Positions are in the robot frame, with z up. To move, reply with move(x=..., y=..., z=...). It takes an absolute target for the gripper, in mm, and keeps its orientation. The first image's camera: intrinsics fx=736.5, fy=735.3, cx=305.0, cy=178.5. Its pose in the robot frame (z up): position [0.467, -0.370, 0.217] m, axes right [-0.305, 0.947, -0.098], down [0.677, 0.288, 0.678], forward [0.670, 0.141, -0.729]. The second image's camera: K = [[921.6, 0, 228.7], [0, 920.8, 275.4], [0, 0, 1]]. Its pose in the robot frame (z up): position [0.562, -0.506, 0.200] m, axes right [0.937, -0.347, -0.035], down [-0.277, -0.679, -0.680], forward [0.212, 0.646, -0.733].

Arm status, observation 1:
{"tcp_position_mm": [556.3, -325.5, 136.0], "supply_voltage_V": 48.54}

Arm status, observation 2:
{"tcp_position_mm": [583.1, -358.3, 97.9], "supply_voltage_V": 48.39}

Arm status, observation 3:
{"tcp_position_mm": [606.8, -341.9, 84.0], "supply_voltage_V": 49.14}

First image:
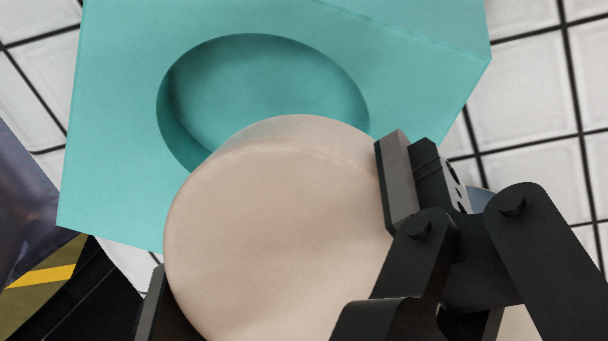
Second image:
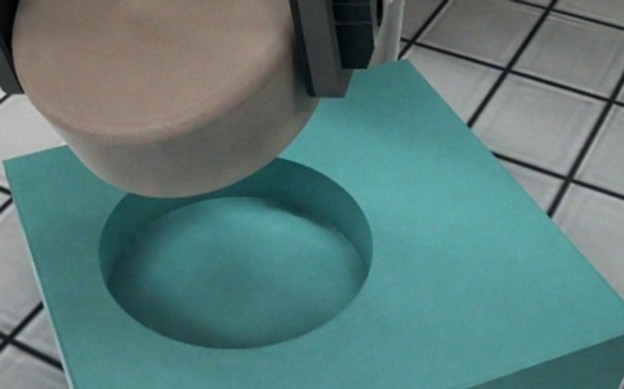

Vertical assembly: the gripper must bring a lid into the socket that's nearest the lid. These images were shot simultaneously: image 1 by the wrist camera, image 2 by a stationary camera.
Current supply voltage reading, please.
49.14 V
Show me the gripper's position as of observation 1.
[556.3, -325.5, 136.0]
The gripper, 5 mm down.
move(x=606.8, y=-341.9, z=79.0)
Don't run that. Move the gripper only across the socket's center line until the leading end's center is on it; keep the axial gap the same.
move(x=609.6, y=-359.1, z=84.0)
